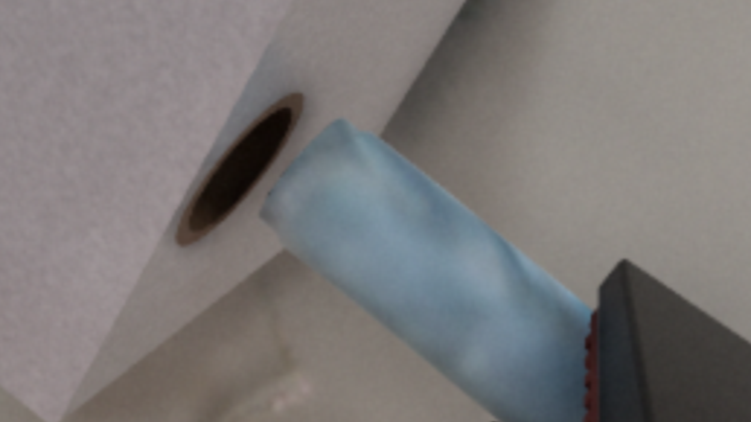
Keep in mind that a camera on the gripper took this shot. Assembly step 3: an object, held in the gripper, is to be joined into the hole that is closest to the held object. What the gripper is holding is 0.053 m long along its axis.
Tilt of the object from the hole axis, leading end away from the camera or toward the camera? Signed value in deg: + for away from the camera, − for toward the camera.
0
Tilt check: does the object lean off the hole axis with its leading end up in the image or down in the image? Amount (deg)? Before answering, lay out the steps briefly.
Leading end at (298, 165)
30 mm back along its center line: (516, 340)
If it were straight, that would be at (517, 339)
The difference has a component of 1.7 px down in the image
At about 9.35 px/mm, that's 1.7 / 9.35 = 0.2 mm
Its back end leans asin(0.2 / 30) = 0° that way
=> 0 degrees
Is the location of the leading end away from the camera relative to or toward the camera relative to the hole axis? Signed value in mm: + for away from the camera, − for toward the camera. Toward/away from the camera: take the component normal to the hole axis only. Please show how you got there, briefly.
Leading end at (298, 165), hole at (241, 170)
Gap along the axis ≈ 4.1 mm
Pushed straight in, it lands at (267, 141)
Its miss has a component of 2.4 px away from the camera
Scale that way ≈ 2.2 px/mm
Offset = 2.4 / 2.2 = 1.1 mm
=> 1.1
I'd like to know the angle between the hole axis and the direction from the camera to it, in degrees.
77 degrees
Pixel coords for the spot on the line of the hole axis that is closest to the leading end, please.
(271, 194)
